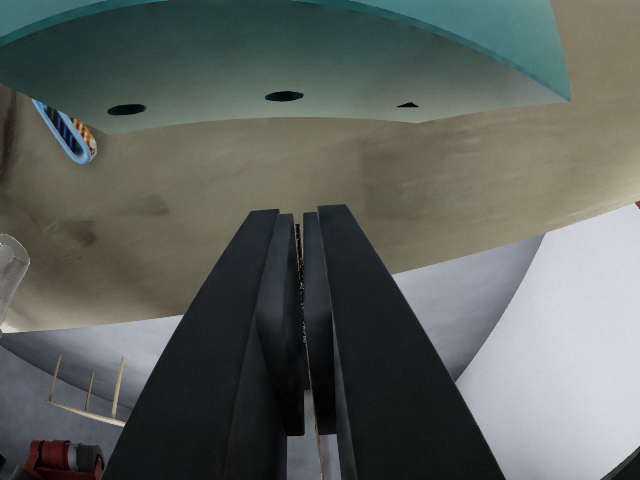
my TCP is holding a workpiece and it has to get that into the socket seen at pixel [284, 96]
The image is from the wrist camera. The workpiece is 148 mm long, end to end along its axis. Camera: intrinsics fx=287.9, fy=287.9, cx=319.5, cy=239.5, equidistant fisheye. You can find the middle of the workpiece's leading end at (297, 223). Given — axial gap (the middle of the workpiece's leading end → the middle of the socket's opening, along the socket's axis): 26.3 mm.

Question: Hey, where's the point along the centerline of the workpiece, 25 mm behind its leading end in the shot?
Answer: (306, 321)

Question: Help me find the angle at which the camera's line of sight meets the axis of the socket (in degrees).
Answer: 74

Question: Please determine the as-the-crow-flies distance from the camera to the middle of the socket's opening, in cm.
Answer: 5.6 cm

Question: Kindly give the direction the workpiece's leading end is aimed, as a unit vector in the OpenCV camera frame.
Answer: [-0.07, -0.98, -0.18]

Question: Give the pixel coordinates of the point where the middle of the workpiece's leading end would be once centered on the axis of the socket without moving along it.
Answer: (293, 234)

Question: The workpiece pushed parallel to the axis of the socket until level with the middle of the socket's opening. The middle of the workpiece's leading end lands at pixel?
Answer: (289, 109)

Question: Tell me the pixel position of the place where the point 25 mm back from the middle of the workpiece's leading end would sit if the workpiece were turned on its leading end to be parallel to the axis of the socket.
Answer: (305, 319)

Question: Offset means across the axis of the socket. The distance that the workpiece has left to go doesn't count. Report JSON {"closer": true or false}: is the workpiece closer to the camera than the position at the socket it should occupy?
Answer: {"closer": false}

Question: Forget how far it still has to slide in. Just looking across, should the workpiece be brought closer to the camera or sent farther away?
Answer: closer

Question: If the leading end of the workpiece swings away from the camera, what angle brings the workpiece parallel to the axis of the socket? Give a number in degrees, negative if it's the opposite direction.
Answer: -3

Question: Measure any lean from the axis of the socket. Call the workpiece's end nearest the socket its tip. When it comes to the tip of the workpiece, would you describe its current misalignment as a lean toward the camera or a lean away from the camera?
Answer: Away
